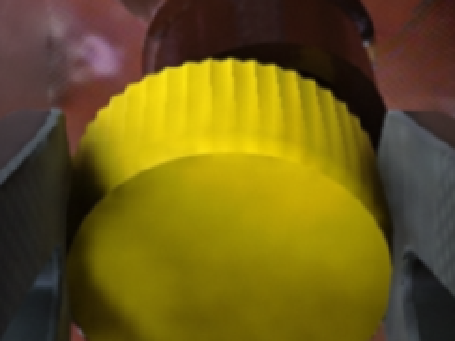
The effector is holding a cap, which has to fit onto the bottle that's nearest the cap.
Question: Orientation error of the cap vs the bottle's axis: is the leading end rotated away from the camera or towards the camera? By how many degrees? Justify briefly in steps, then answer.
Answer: Leading end at (222, 194)
10 mm back along its center line: (225, 258)
If it were straight, that would be at (227, 269)
The difference has a component of 10.7 px towards the camera
At about 7.29 px/mm, that's 10.7 / 7.29 = 1.5 mm
Its rear end leans asin(1.5 / 10) = 9° that way, so its leading end points away from the camera
So: away, 9 degrees
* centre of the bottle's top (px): (267, 138)
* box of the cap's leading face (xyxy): [67, 57, 378, 310]
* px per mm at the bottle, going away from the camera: 7.0
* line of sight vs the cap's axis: 36 degrees
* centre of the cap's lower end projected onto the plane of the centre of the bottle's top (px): (218, 138)
